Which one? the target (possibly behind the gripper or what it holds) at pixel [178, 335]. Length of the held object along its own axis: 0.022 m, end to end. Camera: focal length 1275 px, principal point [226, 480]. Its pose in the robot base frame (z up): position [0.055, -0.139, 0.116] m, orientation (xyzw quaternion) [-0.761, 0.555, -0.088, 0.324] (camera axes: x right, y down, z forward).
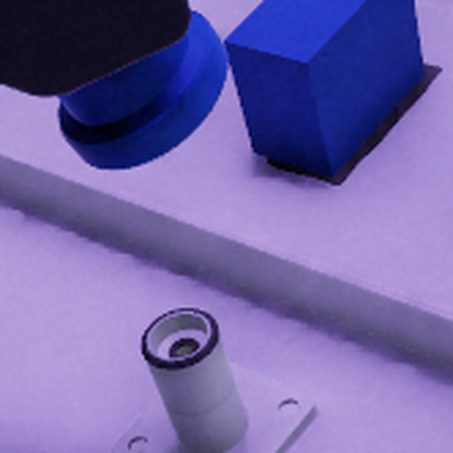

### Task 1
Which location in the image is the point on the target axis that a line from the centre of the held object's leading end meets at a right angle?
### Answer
[84, 84]
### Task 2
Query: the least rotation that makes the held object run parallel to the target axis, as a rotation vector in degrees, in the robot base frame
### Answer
[14, 9, 0]
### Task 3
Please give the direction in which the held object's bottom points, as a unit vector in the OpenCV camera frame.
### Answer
[0.49, 0.48, 0.73]
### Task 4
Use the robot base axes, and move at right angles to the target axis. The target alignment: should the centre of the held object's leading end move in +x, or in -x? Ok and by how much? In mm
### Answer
+x, 1.7 mm
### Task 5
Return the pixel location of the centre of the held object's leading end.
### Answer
[153, 103]
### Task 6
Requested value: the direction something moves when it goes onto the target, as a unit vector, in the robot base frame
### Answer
[0.00, 0.00, -1.00]
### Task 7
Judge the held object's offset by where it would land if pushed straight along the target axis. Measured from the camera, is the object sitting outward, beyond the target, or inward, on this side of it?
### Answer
Inward
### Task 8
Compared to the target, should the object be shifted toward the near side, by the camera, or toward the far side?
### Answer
Toward the far side, 5.8 mm.
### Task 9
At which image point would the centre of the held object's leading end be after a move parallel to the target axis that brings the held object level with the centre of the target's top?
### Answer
[236, 357]
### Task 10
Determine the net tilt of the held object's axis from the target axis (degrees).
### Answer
17.0°
